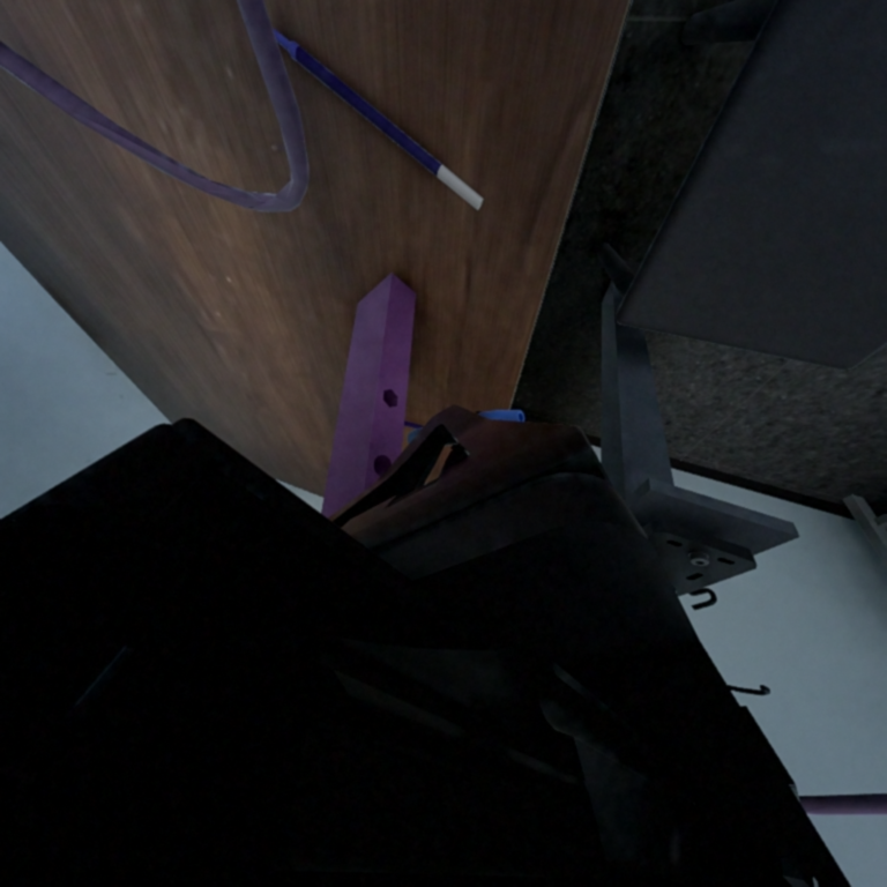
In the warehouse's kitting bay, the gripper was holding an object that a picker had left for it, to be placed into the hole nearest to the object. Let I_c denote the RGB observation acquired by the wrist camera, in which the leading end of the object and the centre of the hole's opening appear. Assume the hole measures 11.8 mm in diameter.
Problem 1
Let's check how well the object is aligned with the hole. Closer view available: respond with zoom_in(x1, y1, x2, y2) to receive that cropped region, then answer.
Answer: zoom_in(330, 400, 450, 520)
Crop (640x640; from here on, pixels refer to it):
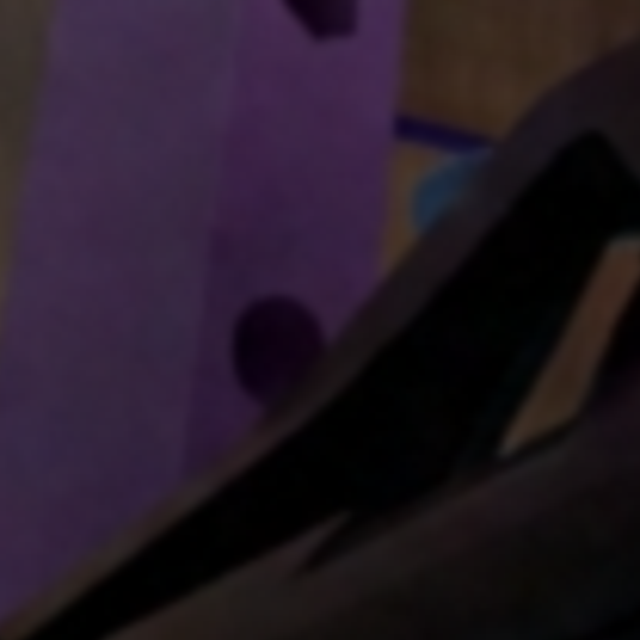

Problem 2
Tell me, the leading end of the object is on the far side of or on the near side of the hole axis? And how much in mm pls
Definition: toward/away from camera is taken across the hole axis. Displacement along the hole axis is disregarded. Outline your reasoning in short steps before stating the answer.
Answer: Leading end at (450, 212), hole at (281, 353)
Gap along the axis ≈ 30.4 mm
Pushed straight in, it lands at (236, 278)
Its miss has a component of 23.2 px to the near side
Scale that way ≈ 8.34 px/mm
Offset = 23.2 / 8.34 = 2.8 mm
So: near side, 2.8 mm

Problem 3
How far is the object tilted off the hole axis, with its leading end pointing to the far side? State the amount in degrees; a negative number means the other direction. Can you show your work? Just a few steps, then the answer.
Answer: Leading end at (450, 212)
10 mm back along its center line: (528, 196)
If it were straight, that would be at (536, 186)
The difference has a component of 8.9 px to the near side
At about 8.32 px/mm, that's 8.9 / 8.32 = 1.1 mm
Its back end leans asin(1.1 / 10) = 6° that way, so its leading end points to the far side
So: 6

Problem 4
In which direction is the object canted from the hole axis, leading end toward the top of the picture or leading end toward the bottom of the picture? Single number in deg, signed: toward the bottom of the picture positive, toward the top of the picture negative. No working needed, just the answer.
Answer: -3
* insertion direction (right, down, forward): [-0.75, 0.20, 0.64]
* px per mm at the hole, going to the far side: 8.2
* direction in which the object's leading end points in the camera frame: [-0.69, 0.12, 0.71]
